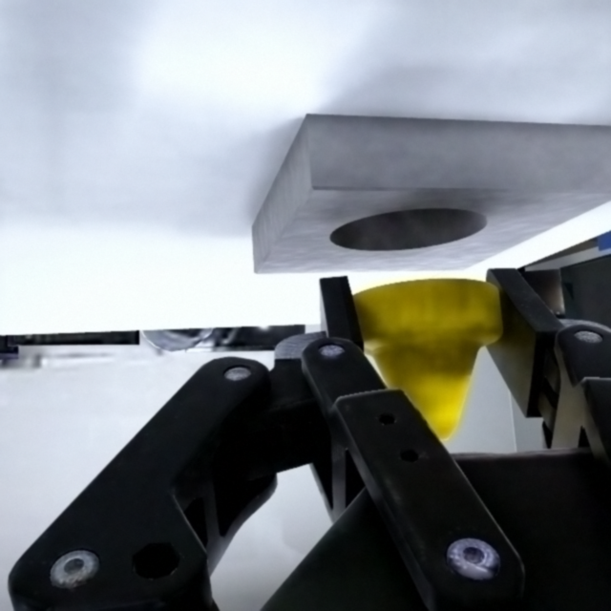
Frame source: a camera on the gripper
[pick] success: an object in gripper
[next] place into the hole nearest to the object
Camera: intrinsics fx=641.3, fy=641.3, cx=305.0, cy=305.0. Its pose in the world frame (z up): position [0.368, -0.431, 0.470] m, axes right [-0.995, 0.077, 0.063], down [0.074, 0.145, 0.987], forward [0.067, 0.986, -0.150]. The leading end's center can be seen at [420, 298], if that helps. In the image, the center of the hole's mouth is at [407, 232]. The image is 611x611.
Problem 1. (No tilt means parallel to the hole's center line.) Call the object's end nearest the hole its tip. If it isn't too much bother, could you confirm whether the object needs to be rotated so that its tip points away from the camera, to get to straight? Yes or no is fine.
No

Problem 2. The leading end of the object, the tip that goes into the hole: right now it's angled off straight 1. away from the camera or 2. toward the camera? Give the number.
1

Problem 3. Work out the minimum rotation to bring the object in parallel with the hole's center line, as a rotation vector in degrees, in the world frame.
[-5, -1, 0]

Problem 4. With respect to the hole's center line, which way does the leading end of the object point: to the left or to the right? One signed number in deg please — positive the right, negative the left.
0

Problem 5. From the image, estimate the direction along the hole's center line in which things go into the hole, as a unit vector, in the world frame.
[0.00, 0.00, -1.00]

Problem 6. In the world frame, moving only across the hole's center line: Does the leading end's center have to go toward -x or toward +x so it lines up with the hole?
+x

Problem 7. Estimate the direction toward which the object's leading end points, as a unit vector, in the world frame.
[-0.01, 0.08, -1.00]

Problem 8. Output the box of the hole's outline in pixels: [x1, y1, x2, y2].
[329, 208, 487, 250]

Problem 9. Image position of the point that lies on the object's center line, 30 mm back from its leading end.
[430, 418]

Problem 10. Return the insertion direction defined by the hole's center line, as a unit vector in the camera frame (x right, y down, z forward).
[-0.06, -0.99, 0.15]

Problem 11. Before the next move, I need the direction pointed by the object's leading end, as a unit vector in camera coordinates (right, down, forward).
[-0.05, -0.97, 0.23]

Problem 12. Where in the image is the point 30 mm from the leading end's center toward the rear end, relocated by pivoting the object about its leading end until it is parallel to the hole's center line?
[430, 418]
